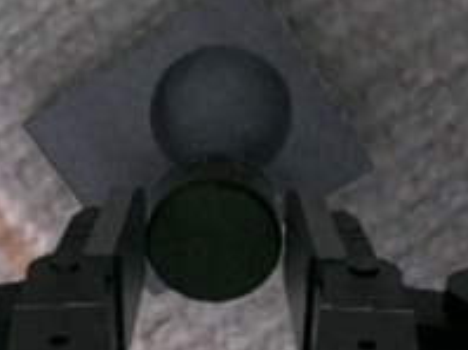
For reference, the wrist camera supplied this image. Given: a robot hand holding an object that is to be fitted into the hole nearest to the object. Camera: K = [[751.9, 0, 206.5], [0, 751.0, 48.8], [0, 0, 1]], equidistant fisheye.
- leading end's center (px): (214, 212)
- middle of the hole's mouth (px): (220, 115)
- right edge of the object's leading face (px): (281, 215)
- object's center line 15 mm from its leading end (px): (213, 239)
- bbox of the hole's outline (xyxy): [149, 44, 292, 181]
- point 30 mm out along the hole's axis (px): (218, 155)
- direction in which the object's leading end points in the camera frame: [0.02, -0.20, 0.98]
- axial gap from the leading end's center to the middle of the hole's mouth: 15.8 mm
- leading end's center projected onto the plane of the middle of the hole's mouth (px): (215, 187)
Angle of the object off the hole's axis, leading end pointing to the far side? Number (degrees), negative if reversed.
0
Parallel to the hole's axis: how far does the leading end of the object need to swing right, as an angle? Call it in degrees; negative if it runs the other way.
0
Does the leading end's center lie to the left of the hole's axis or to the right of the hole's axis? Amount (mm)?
left, 0.3 mm
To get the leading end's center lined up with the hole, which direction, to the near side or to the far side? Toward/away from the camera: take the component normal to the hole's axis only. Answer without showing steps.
near side
